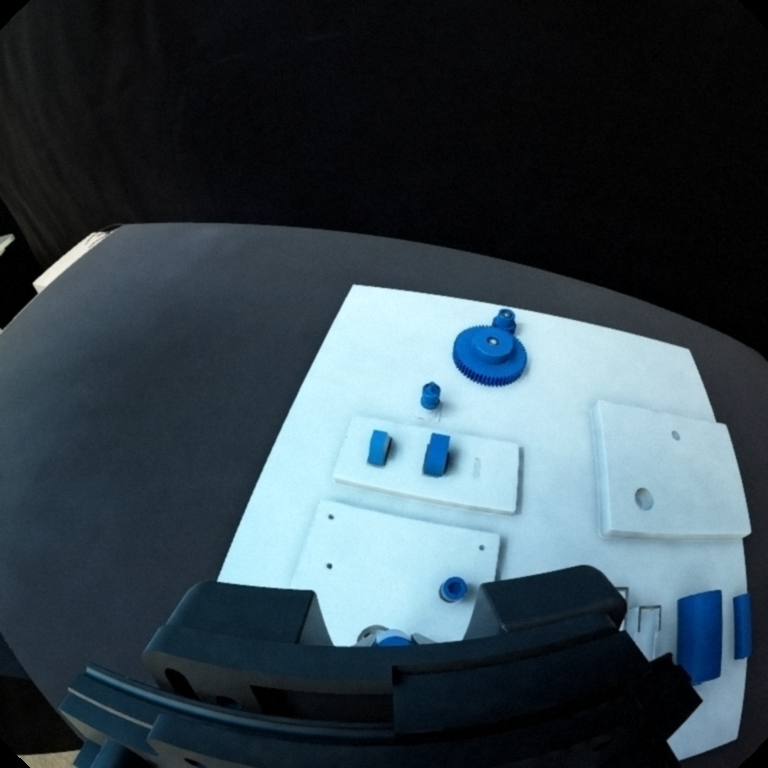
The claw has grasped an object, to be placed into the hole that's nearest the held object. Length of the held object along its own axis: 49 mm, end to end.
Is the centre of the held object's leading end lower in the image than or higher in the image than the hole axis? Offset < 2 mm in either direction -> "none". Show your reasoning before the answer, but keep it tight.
Leading end at x=393, y=643, hole at x=377, y=644
Gap along the axis ≈ 15.7 mm
Pushed straight in, it lands at x=393, y=642
Its miss has a component of 1.7 px toward the top of the picture
Scale that way ≈ 1.75 px/mm
Offset = 1.7 / 1.75 = 1.0 mm
So: none
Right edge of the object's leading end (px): x=410, y=643
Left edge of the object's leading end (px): x=377, y=643
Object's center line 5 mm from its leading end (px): x=393, y=644
